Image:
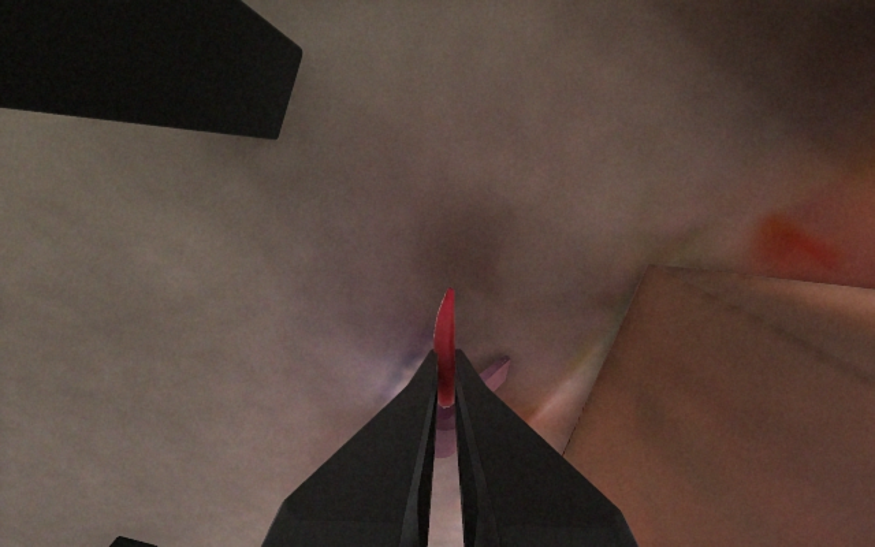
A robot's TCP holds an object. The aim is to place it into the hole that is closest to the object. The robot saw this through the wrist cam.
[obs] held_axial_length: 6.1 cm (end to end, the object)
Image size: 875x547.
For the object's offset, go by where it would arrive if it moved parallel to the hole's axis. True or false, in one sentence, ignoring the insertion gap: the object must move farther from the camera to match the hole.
True, it must move farther from the camera.

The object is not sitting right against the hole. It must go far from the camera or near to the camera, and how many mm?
Far from the camera, by 5.0 mm.

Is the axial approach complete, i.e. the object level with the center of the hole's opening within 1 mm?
No

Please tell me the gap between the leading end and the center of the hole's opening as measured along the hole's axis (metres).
0.0099 m

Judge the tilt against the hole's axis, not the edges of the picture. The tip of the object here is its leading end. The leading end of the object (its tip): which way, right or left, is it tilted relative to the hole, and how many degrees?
Right, 6°

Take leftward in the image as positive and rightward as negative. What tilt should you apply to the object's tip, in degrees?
6°

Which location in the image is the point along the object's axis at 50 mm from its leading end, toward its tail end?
x=445, y=312

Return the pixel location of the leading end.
x=445, y=404

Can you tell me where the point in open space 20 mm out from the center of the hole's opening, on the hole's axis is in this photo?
x=447, y=378

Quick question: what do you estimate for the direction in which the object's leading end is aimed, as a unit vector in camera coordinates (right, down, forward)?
[0.01, 0.90, 0.44]

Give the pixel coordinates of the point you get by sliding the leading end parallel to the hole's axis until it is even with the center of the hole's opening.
x=443, y=419

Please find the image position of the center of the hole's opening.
x=443, y=409

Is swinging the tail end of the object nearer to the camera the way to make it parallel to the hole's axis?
No

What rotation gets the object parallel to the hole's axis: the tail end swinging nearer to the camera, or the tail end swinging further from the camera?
Further
